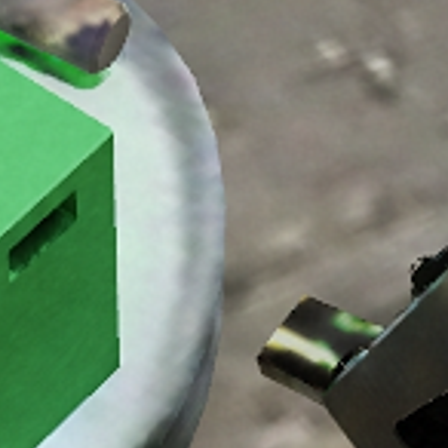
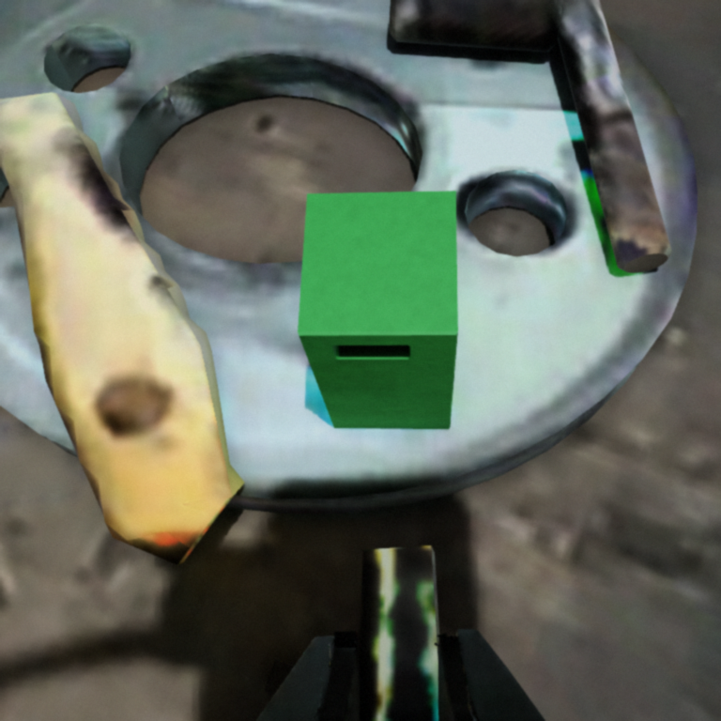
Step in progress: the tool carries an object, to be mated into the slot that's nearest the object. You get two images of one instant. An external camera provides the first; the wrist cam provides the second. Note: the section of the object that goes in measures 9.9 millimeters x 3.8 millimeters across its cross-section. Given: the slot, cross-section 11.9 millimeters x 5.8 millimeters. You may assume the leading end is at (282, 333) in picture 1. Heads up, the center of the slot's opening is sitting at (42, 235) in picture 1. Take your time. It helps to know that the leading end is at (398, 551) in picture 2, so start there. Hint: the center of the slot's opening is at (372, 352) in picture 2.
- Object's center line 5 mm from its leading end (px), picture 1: (320, 351)
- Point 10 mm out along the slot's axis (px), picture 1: (109, 279)
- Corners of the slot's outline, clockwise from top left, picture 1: (7, 252), (75, 188), (77, 220), (10, 283)
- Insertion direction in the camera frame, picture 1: [-0.73, -0.50, 0.47]
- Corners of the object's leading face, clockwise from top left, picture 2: (362, 548), (431, 544), (435, 553), (368, 557)
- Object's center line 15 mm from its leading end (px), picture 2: (400, 666)
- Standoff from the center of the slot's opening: 30.6 mm
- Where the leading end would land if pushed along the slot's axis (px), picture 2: (401, 346)
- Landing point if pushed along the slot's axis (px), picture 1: (68, 197)
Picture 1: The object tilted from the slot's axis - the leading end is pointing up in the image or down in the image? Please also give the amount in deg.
Down, 6°
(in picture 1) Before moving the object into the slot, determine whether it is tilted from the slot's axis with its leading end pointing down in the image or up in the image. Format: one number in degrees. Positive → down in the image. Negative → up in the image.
+6
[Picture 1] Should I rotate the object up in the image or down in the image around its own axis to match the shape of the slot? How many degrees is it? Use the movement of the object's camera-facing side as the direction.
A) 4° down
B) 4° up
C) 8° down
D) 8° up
D
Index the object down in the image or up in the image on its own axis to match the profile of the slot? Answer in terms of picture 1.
Up
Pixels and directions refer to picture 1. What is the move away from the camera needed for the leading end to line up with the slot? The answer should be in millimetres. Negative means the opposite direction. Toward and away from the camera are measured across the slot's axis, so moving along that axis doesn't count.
-0.3
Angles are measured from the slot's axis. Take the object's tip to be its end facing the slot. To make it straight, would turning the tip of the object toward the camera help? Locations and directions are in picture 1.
Yes
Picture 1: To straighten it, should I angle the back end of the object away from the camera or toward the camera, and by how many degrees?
Away from the camera, 7 degrees
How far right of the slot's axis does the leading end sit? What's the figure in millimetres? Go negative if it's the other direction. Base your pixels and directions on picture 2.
+4.6
